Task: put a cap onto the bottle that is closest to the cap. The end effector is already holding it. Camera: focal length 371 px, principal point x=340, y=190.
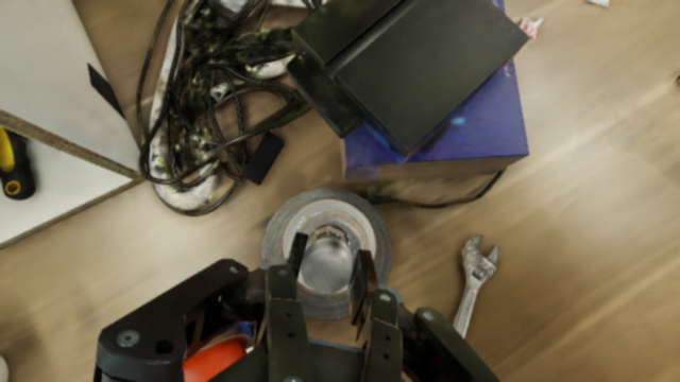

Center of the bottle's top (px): x=327, y=245
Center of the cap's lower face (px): x=327, y=260
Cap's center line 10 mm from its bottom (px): x=327, y=269
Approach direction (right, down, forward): [-0.02, 0.18, 0.98]
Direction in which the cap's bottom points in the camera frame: [-0.03, -0.27, 0.96]
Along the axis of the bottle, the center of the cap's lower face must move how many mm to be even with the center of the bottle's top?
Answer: Unclear when looking along the axis: probably 2 to 25 mm. A side view would settle it.
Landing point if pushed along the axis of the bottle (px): x=327, y=260
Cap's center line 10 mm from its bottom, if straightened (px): x=327, y=260
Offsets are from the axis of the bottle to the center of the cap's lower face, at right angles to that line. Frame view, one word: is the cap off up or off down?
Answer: down
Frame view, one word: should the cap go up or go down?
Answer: up
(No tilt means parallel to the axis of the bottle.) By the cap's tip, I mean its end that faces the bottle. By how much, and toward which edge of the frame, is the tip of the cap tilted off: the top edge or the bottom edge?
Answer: 26° toward the top edge
